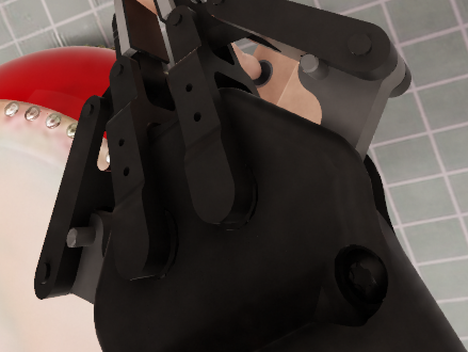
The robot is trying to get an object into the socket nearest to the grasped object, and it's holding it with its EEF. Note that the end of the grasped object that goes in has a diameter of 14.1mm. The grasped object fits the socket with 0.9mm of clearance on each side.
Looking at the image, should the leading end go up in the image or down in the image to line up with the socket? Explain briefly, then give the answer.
Leading end at (257,74), socket at (260,73)
Gap along the axis ≈ 1.6 mm
Pushed straight in, it lands at (259,75)
Its miss has a component of 1.9 px down in the image
Scale that way ≈ 1.59 px/mm
Offset = 1.9 / 1.59 = 1.2 mm
=> Up
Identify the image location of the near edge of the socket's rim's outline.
(267,79)
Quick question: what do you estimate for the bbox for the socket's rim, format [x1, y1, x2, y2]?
[249, 62, 270, 85]
